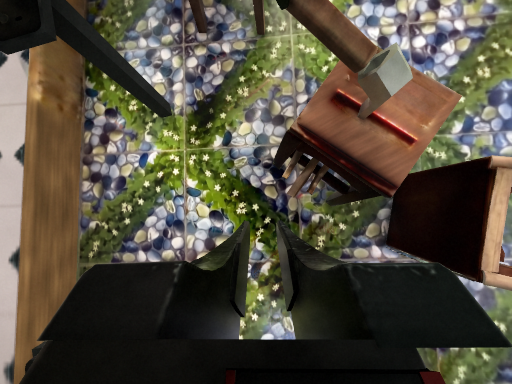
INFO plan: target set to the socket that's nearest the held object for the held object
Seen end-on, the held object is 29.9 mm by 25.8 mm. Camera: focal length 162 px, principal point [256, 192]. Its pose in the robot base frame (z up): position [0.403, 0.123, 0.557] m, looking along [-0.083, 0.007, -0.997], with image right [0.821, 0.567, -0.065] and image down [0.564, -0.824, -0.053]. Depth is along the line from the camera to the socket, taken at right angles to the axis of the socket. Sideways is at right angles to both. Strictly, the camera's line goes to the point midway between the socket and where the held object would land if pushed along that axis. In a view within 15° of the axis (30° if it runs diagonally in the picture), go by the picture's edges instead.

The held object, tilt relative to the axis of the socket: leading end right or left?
right
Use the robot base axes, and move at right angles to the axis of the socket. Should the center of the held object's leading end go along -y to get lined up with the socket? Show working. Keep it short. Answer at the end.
Move right ≈ 7.4 mm, along [0.34, 0.63, 0.69]
Move farther from the camera ≈ -0.4 mm, along [-0.28, 0.77, -0.57]
y: 7.4 × 0.63 + -0.4 × 0.77 = 4.4 mm
=> no
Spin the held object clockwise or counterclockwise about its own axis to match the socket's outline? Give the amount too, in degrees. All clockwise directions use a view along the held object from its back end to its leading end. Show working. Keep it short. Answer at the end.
Across its leading end, its midline runs from [360, 71] to [374, 53]
Matched to the socket, that would run from [361, 70] to [372, 55]
So it's rolled about 16° clockwise
=> counterclockwise, 16°
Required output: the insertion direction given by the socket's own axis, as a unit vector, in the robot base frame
[0.90, 0.00, -0.44]
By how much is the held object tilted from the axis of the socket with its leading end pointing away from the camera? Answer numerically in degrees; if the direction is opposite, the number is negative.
-9
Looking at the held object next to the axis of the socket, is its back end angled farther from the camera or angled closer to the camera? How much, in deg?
farther, 9°
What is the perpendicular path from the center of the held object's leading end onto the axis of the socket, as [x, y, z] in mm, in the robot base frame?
[2.6, 4.4, 5.4]
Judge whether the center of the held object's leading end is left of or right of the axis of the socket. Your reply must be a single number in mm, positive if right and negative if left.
-7.4
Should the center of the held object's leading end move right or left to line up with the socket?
right
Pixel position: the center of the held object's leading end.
[367, 62]
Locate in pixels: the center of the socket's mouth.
[375, 62]
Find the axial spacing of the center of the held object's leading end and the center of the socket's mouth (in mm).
8.4 mm
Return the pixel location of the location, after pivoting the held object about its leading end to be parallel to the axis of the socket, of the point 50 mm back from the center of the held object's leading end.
[347, 31]
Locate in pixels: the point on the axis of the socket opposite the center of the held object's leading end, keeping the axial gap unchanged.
[372, 57]
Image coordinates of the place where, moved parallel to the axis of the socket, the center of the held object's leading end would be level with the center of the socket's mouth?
[370, 67]
